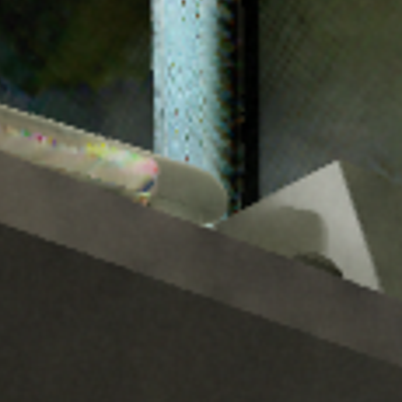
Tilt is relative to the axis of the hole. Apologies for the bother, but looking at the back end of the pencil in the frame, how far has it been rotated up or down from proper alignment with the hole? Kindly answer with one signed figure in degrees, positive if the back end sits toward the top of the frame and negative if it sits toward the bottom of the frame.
-5°
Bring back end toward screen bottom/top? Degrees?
Toward screen top, 5°
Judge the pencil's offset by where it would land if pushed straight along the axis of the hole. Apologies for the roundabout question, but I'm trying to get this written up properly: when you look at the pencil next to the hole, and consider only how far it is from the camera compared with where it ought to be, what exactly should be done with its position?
Move it closer to the camera
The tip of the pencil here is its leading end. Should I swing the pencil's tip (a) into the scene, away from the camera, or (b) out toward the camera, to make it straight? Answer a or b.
a
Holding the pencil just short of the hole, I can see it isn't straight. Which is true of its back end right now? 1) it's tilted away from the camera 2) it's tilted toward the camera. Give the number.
1
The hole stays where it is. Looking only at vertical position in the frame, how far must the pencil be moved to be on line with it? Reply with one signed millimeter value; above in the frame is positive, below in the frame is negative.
-5 mm
